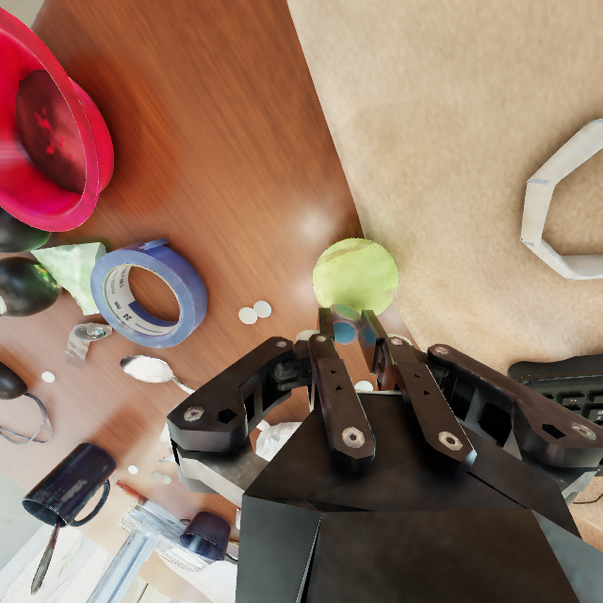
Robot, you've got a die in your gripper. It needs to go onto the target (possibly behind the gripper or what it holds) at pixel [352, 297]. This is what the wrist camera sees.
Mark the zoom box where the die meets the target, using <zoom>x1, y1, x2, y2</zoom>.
<zoom>300, 250, 400, 350</zoom>
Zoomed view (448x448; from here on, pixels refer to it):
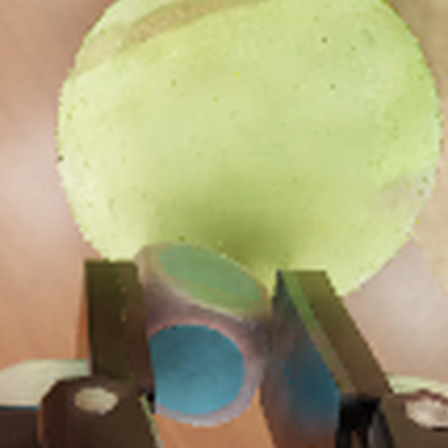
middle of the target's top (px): (232, 212)
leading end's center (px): (183, 297)
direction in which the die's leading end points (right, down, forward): [0.03, -0.41, 0.91]
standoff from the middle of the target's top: 6 mm
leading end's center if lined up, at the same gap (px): (230, 229)
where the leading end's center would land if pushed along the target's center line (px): (186, 279)

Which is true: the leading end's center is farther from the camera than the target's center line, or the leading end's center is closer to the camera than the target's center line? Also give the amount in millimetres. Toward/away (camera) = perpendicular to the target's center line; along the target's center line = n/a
farther, 13 mm

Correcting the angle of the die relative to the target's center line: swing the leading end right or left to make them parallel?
right
